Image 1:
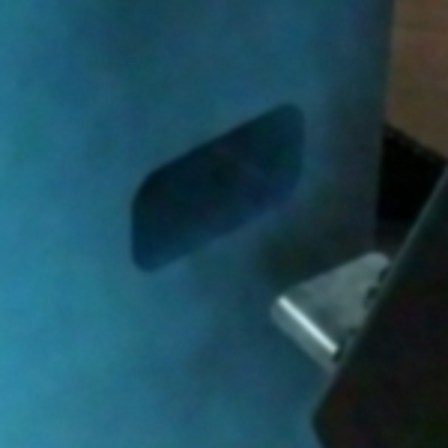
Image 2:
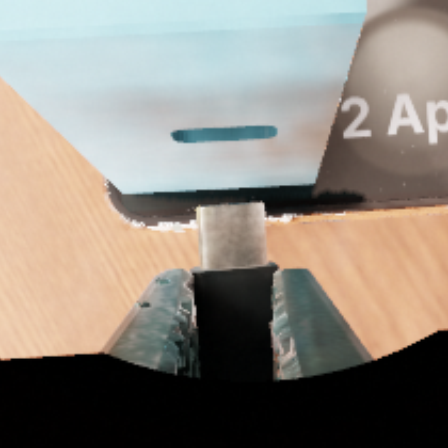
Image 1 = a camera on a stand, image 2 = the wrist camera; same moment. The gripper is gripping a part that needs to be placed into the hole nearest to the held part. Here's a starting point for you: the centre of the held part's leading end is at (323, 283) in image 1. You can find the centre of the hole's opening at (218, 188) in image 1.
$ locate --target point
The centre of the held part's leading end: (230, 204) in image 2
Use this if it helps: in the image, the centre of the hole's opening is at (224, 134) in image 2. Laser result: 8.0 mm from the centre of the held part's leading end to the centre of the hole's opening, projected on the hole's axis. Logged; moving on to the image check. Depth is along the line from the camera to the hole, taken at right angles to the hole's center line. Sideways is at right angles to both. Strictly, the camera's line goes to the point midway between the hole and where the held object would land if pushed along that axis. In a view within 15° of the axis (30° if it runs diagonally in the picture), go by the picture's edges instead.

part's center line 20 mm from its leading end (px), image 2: (240, 367)
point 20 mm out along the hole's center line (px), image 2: (232, 304)
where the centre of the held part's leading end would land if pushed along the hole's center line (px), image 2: (226, 137)
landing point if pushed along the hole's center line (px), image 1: (220, 213)
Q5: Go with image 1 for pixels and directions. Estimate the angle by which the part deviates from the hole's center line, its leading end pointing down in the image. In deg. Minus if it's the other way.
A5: -7.3
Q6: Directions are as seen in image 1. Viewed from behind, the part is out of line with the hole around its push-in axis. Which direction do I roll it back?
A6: Counterclockwise
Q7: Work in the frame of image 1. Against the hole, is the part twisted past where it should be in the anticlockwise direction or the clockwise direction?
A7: clockwise
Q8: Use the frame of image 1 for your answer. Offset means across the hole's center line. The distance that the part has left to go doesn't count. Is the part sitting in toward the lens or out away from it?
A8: out
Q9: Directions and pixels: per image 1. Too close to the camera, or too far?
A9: Too far.
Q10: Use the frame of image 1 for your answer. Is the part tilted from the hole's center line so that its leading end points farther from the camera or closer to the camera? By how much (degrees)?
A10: closer, 9.7°
